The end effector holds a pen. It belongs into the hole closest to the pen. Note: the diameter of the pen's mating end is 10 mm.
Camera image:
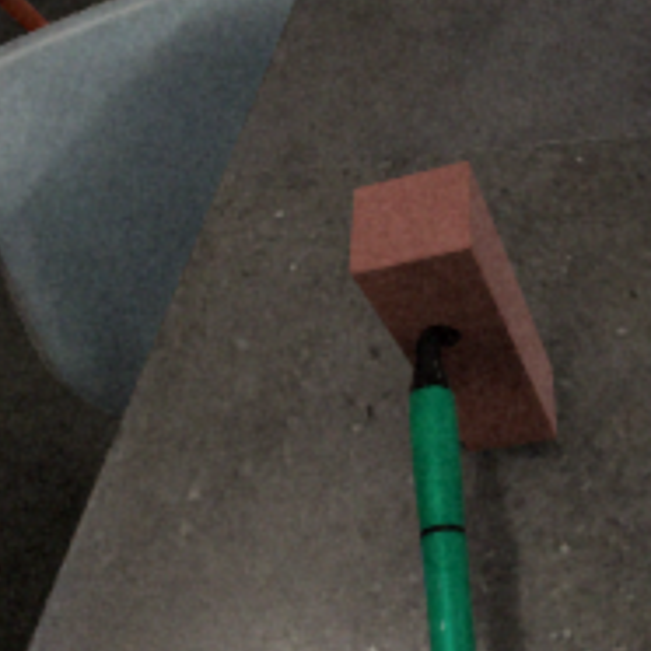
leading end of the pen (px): [426, 340]
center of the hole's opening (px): [440, 337]
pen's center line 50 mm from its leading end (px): [441, 519]
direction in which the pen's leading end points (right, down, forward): [-0.08, -0.86, 0.50]
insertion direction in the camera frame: [-0.01, -0.86, 0.51]
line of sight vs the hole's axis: 55 degrees
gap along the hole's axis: 0.6 mm
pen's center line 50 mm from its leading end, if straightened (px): [425, 520]
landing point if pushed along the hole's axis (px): [426, 338]
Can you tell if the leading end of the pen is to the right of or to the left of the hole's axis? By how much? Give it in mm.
left, 3.6 mm
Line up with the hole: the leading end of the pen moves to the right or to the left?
right
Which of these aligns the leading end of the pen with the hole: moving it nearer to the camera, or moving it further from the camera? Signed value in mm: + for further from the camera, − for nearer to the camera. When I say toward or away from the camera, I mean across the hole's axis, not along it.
-0.8
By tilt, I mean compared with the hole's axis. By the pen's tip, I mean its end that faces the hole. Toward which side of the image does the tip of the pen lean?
Left
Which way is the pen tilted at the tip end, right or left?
Left
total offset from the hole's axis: 3.7 mm
